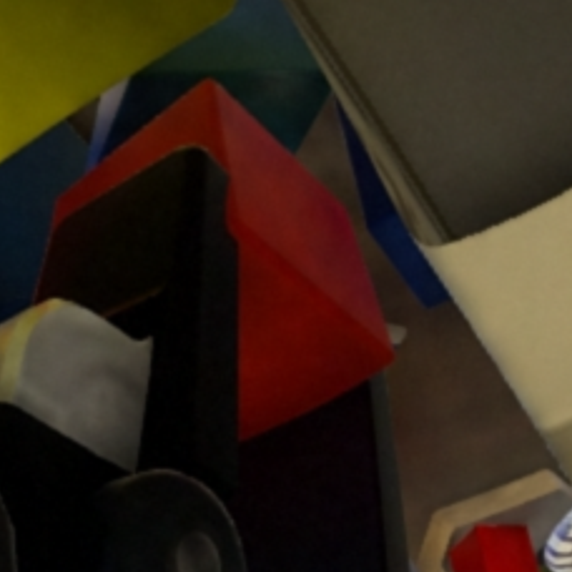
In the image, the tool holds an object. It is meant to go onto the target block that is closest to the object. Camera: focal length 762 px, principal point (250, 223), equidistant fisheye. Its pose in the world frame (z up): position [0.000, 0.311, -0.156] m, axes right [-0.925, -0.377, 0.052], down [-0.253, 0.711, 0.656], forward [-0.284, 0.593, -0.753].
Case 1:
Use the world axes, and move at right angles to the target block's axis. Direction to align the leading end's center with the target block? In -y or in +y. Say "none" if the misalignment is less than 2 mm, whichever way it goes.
none
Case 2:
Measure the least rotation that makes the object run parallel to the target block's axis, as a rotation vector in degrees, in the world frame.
[1, 0, 0]
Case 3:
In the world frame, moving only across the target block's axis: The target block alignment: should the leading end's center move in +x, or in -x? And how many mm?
0.1 mm -x
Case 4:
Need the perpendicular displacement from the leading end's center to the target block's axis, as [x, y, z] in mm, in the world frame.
[-0.1, 0.3, 0.0]
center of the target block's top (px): (200, 151)
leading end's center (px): (200, 202)
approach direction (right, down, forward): [-0.05, -0.66, 0.75]
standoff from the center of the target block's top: 12.9 mm
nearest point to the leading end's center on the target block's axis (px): (200, 204)
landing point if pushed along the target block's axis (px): (200, 149)
